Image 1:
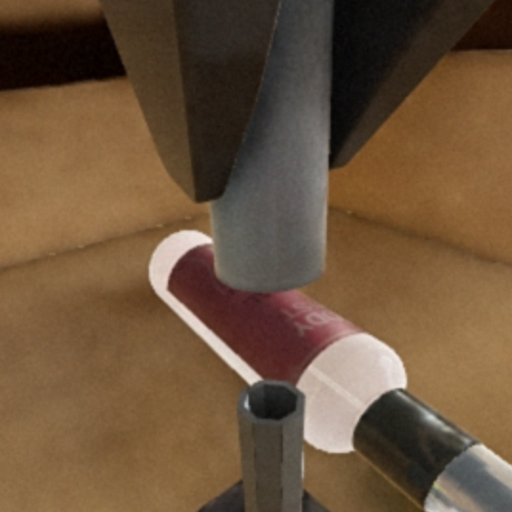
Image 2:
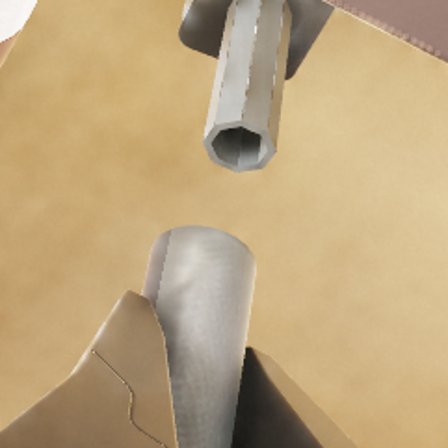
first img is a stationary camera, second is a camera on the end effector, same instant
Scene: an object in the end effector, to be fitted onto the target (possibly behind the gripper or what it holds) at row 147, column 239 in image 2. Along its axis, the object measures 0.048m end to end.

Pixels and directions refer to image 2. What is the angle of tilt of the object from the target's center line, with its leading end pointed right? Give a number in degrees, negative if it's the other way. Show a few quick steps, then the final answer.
Leading end at x=203, y=261
20 mm back along its center line: x=183, y=367
If it were straight, that would be at x=185, y=366
The difference has a component of 1.0 px left
At about 6.88 px/mm, that's 1.0 / 6.88 = 0.1 mm
Its rear end leans asin(0.1 / 20) = 0° that way
Answer: 0
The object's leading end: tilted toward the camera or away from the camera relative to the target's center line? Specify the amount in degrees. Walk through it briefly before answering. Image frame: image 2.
If it were straight, the object would be seen about 51° from end-on
It's seen about 52° from end-on
Its rear end leans 52 - 51 = 1° away from the camera, so its leading end points toward the camera
Answer: 1° toward
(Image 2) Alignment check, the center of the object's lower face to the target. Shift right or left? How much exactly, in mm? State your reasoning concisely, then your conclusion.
Leading end at x=203, y=261, target at x=239, y=147
Gap along the axis ≈ 25.4 mm
Pushed straight on, it lands at x=222, y=150
Its miss has a component of 16.5 px left
Scale that way ≈ 5.69 px/mm
Offset = 16.5 / 5.69 = 2.9 mm
Answer: 2.9 mm right
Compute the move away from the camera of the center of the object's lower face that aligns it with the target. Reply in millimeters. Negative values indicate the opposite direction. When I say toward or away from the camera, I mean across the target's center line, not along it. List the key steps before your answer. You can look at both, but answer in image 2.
Image 2: leading end at x=203, y=261, target at x=239, y=147
Image 1: leading end at x=269, y=267, target at x=271, y=401
Let g be the gap along the axis, d the offset away from image 2's camera, and s the offset to the right in image 2
s ≈ -2.9 mm
In image 2 it looks 18.9 mm out along the axis: 0.7 g + 0.71 d + 0.01 s = 18.9
In image 1 it looks 0.2 mm across the axis (right is positive): -0.84 d - 0.54 s = 0.2
Solving: g = 25.4 mm, d = 1.6 mm
Answer: -1.6
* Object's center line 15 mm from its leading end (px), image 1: x=266, y=168
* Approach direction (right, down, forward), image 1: [0.08, 0.82, 0.56]
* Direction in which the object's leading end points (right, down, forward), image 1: [0.09, 0.83, 0.55]
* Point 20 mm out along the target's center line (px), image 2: x=226, y=232
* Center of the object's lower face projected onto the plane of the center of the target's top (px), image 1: x=272, y=389
